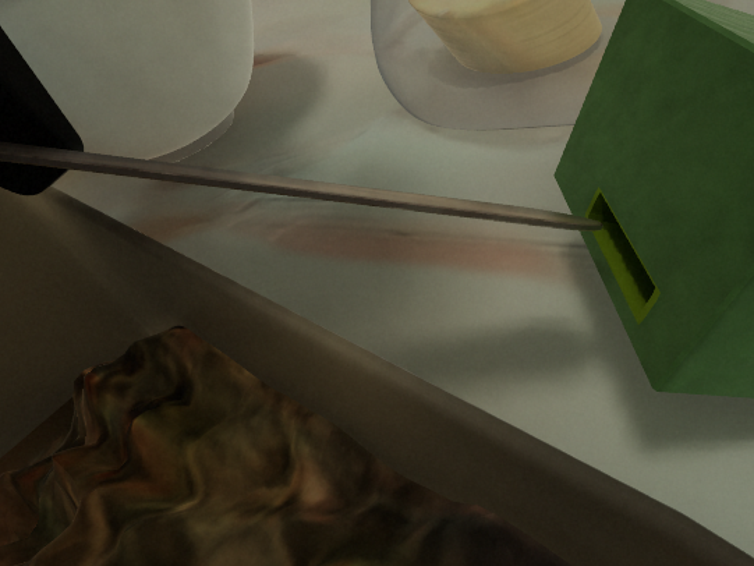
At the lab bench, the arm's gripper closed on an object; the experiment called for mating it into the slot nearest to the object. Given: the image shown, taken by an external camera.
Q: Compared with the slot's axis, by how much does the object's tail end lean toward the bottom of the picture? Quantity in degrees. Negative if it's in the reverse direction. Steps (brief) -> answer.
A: Leading end at [594, 223]
50 mm back along its center line: [258, 181]
If it were straight, that would be at [259, 168]
The difference has a component of 13.0 px toward the bottom of the picture
At about 7.52 px/mm, that's 13.0 / 7.52 = 1.7 mm
Its tail end leans asin(1.7 / 50) = 2° that way, so its leading end points toward the top of the picture
Answer: 2

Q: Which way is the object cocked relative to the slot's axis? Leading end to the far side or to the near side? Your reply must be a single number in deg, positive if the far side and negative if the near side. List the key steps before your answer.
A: If it were straight, the object would be seen about 62° from end-on
It's seen about 63° from end-on
Its tail end leans 63 - 62 = 1° to the far side, so its leading end points to the near side
Answer: -1

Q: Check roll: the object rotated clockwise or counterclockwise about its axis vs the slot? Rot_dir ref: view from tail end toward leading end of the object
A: Counterclockwise

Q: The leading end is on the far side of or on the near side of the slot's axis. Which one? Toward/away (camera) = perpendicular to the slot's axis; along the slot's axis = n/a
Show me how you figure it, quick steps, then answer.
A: Leading end at [594, 223], slot at [616, 248]
Gap along the axis ≈ 5.4 mm
Pushed straight in, it lands at [624, 228]
Its miss has a component of 4.2 px to the near side
Scale that way ≈ 3.24 px/mm
Offset = 4.2 / 3.24 = 1.3 mm
Answer: Near side
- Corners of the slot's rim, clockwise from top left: [600, 191], [656, 288], [636, 318], [586, 218]
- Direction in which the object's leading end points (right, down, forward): [0.97, 0.09, 0.24]
